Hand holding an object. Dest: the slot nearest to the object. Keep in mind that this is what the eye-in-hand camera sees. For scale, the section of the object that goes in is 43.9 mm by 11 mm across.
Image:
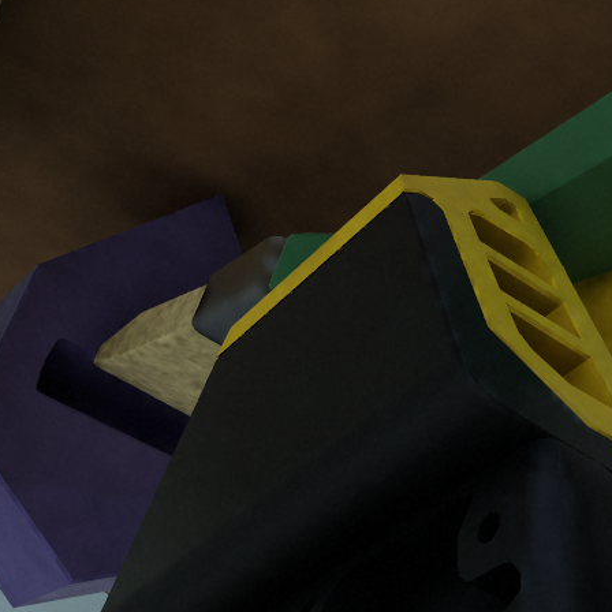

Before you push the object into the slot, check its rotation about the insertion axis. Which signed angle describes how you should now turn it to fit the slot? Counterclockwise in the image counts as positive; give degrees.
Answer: +2°

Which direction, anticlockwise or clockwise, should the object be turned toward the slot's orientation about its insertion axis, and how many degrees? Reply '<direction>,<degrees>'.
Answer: anticlockwise,2

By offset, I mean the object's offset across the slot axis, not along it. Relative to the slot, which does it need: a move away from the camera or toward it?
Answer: toward

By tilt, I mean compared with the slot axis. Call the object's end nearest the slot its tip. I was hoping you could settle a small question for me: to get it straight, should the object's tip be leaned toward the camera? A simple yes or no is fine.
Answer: Yes

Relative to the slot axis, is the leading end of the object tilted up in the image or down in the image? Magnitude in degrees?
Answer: 2° up

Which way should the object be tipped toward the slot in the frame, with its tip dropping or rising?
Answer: dropping

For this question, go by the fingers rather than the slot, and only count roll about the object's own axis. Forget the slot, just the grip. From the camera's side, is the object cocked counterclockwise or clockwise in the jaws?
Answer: clockwise

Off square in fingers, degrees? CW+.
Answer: +2°
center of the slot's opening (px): (139, 408)
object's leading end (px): (183, 400)
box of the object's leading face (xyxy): [90, 342, 270, 457]
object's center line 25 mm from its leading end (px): (234, 375)
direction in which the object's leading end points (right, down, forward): [-0.54, 0.38, 0.75]
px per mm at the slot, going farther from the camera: 4.3
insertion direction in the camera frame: [-0.56, 0.43, 0.71]
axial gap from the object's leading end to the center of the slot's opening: 3 mm
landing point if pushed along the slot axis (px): (177, 404)
